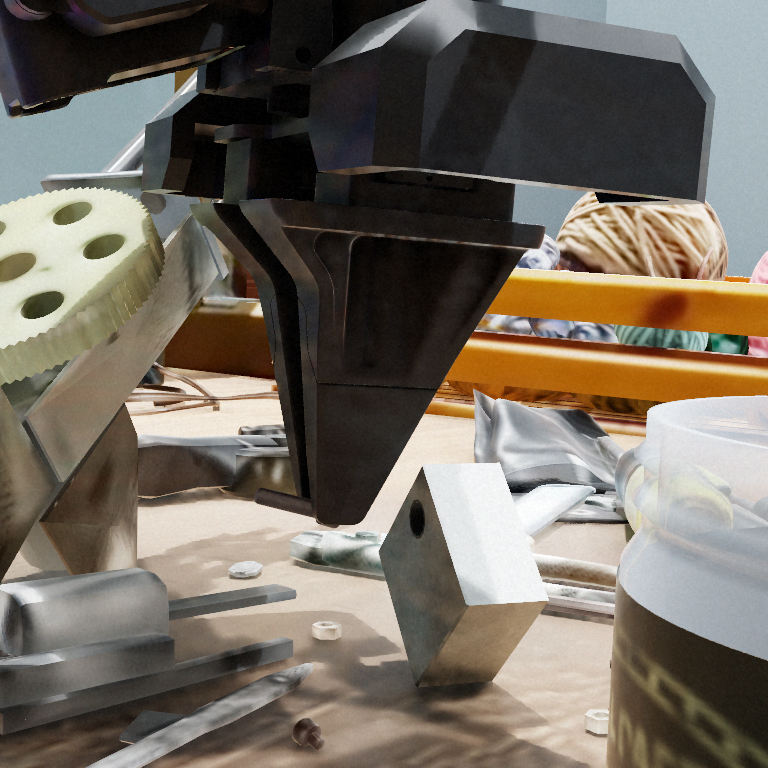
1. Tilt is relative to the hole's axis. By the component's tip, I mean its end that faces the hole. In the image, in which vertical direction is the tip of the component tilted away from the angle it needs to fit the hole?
Down
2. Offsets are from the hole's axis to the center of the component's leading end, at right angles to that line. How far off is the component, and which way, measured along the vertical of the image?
1.6 mm toward the top
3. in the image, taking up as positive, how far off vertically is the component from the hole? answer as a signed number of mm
+1.6 mm
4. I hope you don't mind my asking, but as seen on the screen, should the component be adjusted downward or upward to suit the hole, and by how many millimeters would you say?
Downward, 1.6 mm
